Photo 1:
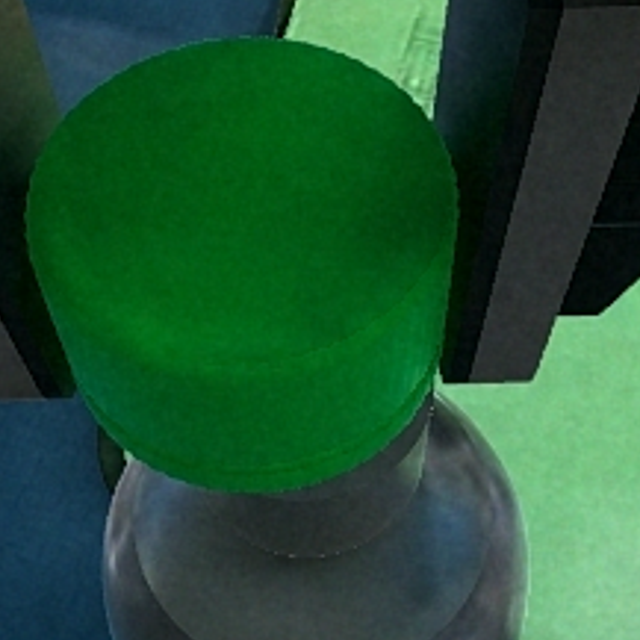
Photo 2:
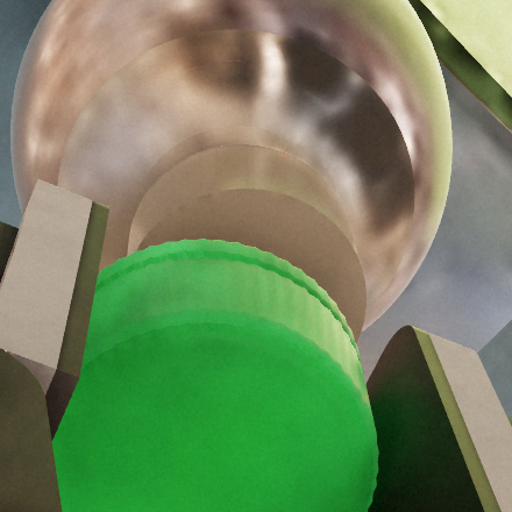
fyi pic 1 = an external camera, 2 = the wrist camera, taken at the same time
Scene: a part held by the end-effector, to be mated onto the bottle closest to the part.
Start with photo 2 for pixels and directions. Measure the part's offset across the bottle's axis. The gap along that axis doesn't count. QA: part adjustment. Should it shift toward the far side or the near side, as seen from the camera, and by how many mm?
Near side, 1.8 mm
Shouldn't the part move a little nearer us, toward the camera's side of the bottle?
Yes
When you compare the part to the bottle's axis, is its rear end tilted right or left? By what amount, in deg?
0.7° right
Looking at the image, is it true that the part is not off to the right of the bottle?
Yes
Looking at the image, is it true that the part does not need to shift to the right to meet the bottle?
No
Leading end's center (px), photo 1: (256, 330)
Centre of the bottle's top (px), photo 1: (303, 380)
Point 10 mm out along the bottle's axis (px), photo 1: (299, 322)
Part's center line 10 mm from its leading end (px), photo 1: (247, 253)
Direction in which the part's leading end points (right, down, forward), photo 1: [0.03, 0.43, 0.90]
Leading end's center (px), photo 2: (201, 386)
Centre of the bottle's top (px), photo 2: (245, 304)
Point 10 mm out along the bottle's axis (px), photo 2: (248, 346)
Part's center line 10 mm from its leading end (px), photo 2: (203, 436)
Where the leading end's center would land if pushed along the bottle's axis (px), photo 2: (200, 323)
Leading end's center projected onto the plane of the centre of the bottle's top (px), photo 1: (268, 415)
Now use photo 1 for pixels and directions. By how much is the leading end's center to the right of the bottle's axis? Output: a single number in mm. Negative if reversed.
-3.7
